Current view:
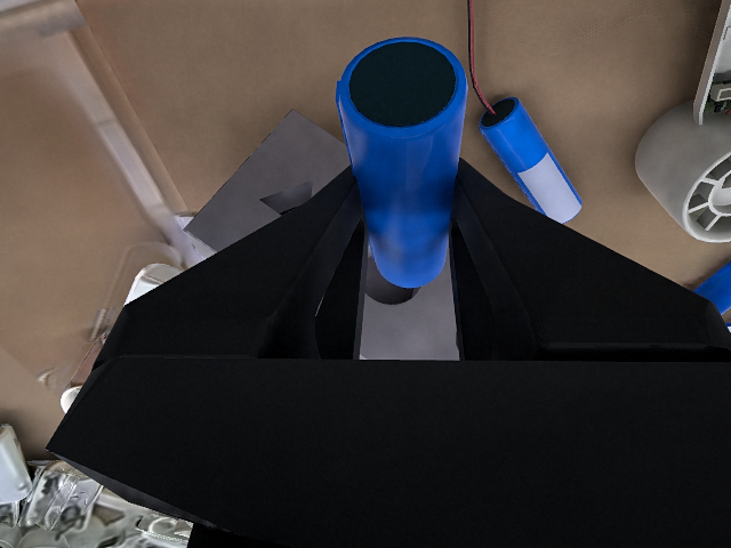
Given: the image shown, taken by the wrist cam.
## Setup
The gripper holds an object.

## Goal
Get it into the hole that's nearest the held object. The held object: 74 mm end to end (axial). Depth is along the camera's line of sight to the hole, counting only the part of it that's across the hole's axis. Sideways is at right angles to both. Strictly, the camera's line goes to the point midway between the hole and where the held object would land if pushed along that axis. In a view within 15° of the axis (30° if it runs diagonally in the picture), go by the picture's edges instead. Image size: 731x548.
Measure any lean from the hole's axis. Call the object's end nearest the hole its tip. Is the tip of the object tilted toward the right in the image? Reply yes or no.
yes

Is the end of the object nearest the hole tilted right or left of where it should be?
right

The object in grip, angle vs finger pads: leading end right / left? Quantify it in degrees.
0°

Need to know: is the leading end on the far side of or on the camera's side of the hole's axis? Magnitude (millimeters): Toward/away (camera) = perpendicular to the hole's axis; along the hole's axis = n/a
3.7 mm to the camera's side

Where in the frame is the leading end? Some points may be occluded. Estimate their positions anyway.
[409, 256]

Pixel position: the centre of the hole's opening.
[389, 271]

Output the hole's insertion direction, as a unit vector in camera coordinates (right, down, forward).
[-0.11, 0.27, 0.96]

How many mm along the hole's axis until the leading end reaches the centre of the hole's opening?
33.1 mm

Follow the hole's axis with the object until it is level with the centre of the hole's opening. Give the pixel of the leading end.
[392, 283]

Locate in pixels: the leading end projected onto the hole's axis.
[406, 242]

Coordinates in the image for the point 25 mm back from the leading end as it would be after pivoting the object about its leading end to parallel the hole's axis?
[427, 227]

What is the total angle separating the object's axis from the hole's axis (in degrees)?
13
